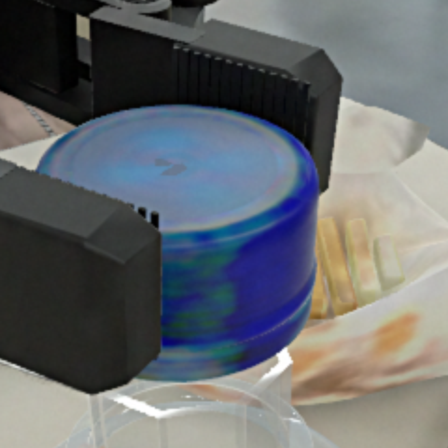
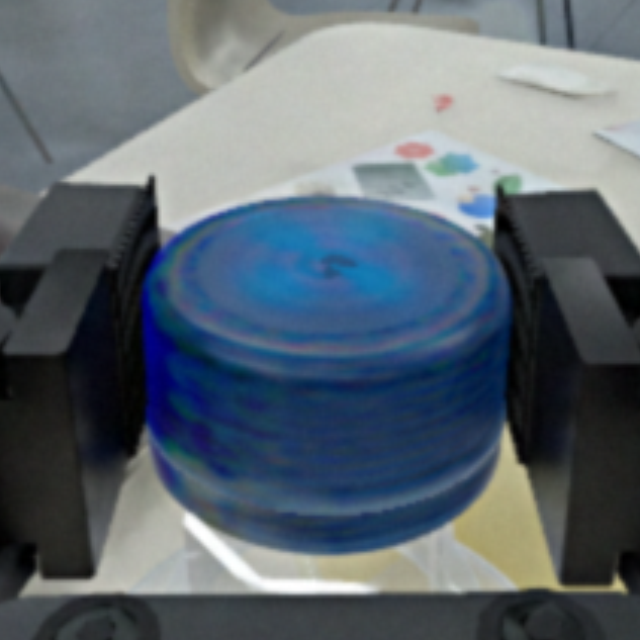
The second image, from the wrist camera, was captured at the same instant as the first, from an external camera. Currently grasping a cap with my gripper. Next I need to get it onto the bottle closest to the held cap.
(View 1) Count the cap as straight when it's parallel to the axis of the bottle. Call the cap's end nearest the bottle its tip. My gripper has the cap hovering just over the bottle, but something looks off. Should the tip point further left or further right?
Further right.
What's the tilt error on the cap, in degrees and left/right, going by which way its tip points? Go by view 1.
2° left
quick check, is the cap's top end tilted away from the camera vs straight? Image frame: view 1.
no
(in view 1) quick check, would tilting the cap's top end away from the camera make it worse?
no
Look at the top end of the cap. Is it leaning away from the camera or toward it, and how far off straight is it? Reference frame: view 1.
Toward the camera, 3 degrees
